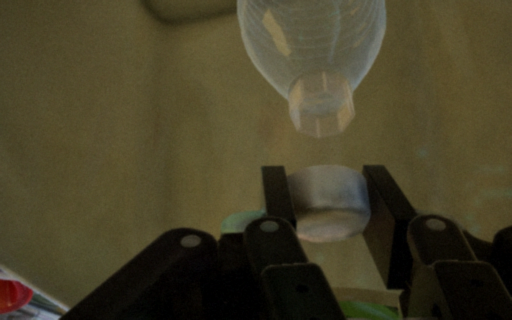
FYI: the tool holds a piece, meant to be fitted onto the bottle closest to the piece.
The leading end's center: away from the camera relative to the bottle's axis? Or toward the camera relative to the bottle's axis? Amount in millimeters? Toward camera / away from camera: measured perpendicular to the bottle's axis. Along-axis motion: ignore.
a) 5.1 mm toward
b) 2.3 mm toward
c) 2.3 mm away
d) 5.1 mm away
c
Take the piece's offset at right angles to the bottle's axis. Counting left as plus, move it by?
-2.2 mm
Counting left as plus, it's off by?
2.2 mm
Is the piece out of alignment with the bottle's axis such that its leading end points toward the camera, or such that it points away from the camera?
toward
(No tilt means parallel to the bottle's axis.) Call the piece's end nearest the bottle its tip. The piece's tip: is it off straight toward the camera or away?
Toward, by 12.6°.
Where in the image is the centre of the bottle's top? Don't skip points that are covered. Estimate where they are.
[322, 115]
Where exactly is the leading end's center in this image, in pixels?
[322, 185]
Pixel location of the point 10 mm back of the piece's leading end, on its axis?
[325, 214]
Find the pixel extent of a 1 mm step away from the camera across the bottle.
2.1
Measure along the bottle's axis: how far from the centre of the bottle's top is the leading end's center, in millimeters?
30.3 mm
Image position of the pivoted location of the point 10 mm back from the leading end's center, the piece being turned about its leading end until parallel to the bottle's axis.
[324, 210]
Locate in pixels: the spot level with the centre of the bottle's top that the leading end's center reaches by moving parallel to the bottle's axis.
[316, 120]
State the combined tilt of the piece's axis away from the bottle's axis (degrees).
12.6°
